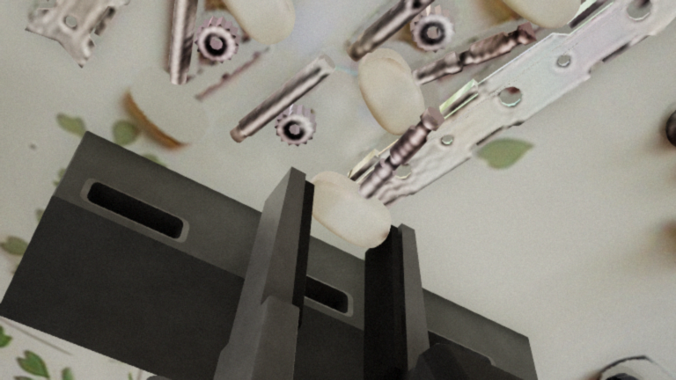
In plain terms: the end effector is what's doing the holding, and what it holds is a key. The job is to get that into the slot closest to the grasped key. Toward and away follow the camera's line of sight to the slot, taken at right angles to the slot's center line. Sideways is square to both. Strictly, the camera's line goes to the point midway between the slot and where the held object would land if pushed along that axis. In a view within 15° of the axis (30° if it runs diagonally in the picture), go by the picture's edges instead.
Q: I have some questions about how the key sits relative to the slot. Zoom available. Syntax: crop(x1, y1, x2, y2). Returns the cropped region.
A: crop(190, 70, 500, 380)
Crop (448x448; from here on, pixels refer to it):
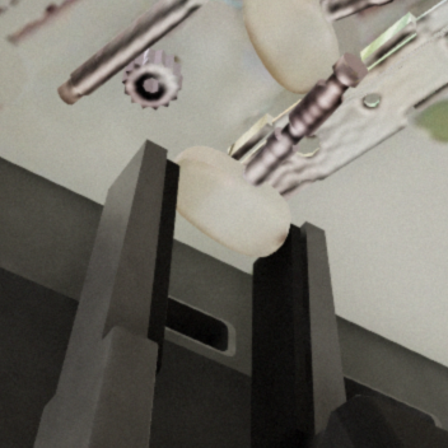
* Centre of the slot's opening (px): (172, 313)
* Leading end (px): (206, 226)
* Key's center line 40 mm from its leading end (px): (347, 70)
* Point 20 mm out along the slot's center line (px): (227, 246)
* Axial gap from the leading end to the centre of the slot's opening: 0.0223 m
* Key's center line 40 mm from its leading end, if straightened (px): (337, 61)
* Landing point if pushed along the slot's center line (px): (144, 303)

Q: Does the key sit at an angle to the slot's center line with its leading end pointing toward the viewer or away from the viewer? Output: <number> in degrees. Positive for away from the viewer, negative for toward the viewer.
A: 0

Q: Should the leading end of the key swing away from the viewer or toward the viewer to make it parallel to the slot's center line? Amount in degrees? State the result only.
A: 0°

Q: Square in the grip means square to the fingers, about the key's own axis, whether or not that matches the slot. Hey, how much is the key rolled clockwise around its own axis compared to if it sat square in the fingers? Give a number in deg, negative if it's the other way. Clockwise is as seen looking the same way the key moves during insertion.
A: +12

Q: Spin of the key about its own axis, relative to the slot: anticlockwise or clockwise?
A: Clockwise

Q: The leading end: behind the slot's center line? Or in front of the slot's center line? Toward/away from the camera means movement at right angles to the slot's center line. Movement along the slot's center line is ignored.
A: In front

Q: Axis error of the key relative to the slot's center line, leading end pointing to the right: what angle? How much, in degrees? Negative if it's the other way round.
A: -3

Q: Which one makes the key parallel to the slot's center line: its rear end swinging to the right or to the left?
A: Left
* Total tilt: 3°
